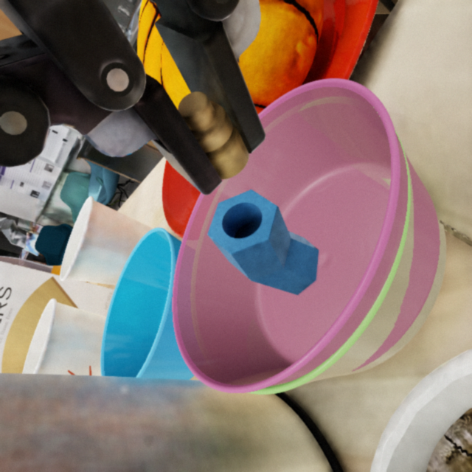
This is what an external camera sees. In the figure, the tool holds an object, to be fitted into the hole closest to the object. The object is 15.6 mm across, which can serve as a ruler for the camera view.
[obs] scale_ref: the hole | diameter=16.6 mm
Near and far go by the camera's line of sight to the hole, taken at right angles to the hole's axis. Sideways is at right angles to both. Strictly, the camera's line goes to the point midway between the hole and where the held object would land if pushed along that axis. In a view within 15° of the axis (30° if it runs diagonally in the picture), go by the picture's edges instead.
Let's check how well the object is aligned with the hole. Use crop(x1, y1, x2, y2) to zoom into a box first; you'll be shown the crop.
crop(150, 70, 400, 320)
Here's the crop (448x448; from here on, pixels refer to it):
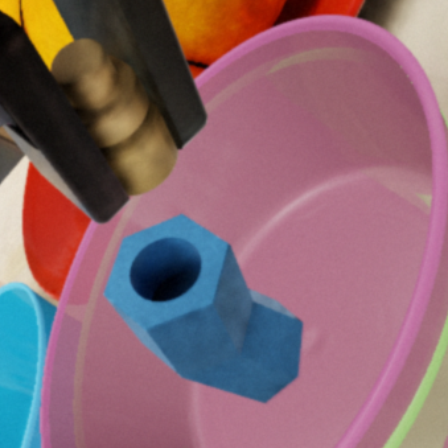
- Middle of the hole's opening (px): [164, 268]
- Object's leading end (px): [137, 160]
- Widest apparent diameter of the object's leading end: 88 px
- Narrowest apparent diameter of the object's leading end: 67 px
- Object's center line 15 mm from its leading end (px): [103, 102]
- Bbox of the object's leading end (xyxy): [96, 124, 179, 197]
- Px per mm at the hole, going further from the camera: 3.6
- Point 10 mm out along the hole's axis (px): [149, 243]
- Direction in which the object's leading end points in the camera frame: [0.33, 0.40, 0.86]
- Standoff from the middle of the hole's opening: 32.3 mm
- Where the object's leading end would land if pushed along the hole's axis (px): [189, 259]
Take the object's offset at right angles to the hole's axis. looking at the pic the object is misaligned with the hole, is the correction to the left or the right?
to the left
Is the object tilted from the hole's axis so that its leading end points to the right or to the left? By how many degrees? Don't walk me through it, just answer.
2 degrees right
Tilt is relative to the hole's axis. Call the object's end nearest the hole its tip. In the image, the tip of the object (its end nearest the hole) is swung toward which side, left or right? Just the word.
right
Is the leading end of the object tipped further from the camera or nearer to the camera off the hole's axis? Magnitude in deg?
5 degrees further
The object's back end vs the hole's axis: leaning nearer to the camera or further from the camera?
Nearer
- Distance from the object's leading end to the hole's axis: 5.7 mm
